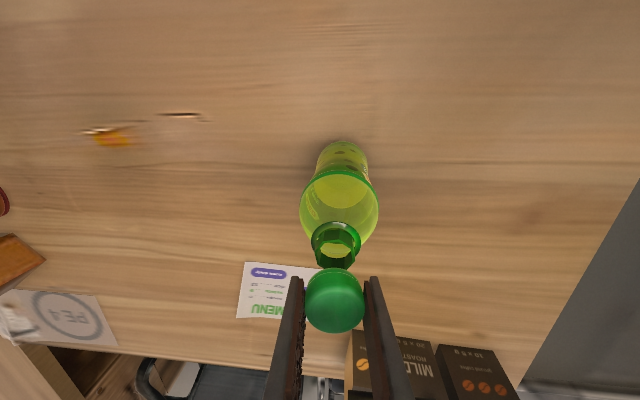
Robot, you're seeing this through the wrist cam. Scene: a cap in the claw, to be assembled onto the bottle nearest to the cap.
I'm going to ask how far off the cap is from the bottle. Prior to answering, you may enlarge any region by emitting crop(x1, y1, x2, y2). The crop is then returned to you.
crop(270, 240, 390, 360)
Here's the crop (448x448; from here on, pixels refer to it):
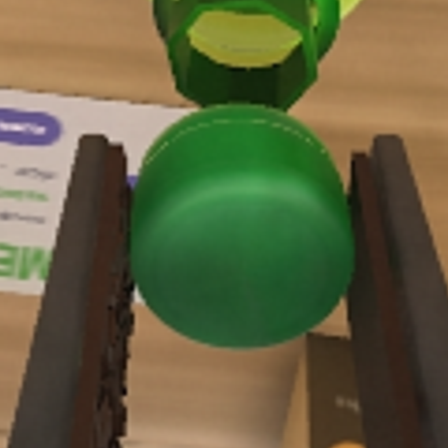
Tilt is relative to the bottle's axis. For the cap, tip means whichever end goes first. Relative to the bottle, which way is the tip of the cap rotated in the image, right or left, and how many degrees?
Left, 5 degrees
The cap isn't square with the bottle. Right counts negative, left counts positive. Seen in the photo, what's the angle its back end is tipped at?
-5°
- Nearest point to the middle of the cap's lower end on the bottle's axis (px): (234, 142)
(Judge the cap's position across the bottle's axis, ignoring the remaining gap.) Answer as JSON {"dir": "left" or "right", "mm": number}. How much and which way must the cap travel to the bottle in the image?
{"dir": "left", "mm": 1}
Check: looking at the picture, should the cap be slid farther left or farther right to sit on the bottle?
Farther left
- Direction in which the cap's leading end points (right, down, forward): [0.02, -0.33, 0.94]
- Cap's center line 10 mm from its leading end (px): (240, 240)
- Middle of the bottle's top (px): (241, 61)
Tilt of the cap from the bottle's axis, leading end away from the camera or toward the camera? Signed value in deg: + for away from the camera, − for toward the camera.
5
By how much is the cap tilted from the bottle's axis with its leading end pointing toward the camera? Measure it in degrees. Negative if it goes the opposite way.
-5
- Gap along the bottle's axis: 18 mm
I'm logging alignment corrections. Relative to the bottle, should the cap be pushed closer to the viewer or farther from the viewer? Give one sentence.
It should be pushed closer to the viewer.
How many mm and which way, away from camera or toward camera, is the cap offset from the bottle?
9 mm away from the camera.
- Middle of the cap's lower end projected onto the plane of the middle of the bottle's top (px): (243, 105)
